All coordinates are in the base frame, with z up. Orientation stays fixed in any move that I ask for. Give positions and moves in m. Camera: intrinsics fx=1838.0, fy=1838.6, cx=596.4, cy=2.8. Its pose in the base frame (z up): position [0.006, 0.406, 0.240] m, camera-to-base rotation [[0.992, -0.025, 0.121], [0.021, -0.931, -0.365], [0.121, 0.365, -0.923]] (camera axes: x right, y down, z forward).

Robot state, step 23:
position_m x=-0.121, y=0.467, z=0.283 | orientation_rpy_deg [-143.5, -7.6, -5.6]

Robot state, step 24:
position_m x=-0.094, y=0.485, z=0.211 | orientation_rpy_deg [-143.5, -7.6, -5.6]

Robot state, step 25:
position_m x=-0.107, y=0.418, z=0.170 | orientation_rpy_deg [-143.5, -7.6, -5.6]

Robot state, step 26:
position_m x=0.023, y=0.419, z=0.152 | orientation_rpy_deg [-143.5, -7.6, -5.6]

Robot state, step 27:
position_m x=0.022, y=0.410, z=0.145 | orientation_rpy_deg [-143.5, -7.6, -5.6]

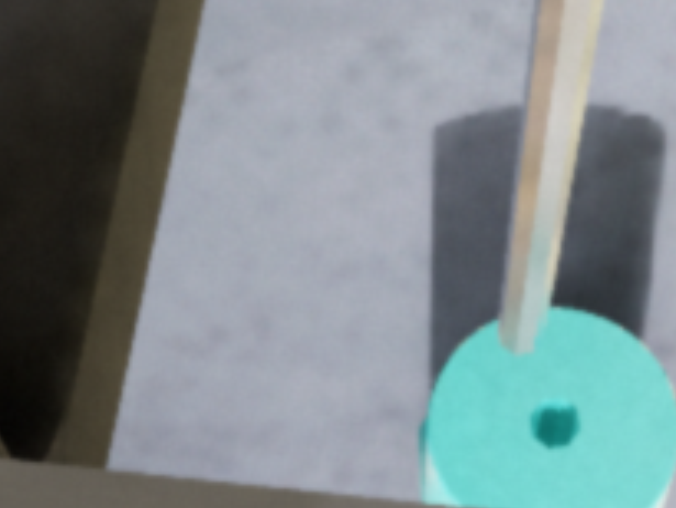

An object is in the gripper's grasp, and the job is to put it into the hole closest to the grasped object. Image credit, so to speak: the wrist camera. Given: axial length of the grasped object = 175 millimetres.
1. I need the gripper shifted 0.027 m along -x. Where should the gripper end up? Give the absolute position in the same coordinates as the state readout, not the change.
x=-0.005, y=0.410, z=0.145
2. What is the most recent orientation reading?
[-143.5, -7.6, -5.6]
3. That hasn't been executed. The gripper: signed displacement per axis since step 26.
x=-0.001, y=-0.009, z=-0.007
